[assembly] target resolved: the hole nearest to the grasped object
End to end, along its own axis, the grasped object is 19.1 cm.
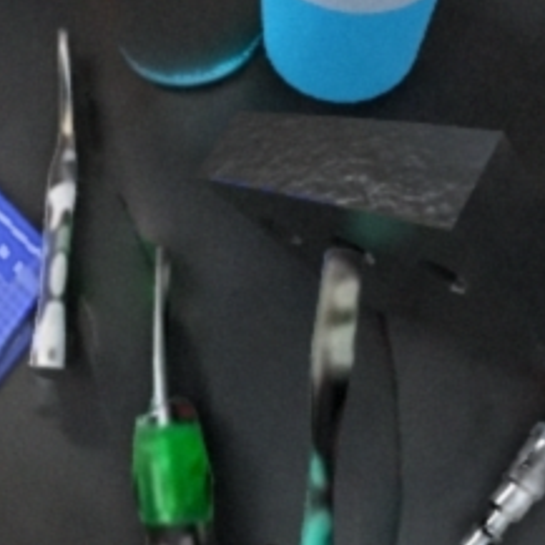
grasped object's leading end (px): (344, 253)
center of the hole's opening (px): (351, 250)
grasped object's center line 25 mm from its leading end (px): (333, 339)
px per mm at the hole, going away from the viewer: 0.8
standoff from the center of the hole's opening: 4 mm
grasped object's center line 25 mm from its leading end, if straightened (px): (301, 328)
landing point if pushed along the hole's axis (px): (352, 241)
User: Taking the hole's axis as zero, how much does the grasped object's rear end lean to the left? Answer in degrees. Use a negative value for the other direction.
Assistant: -22
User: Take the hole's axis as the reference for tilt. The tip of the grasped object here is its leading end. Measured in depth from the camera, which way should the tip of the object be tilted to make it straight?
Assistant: Toward the camera
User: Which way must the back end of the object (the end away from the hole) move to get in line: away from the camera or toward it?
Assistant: Away from the camera
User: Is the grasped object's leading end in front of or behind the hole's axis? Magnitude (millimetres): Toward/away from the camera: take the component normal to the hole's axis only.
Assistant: Can't tell exactly from this view: probably between 18 mm in front and 4 mm in front. A closer look or another angle would help.
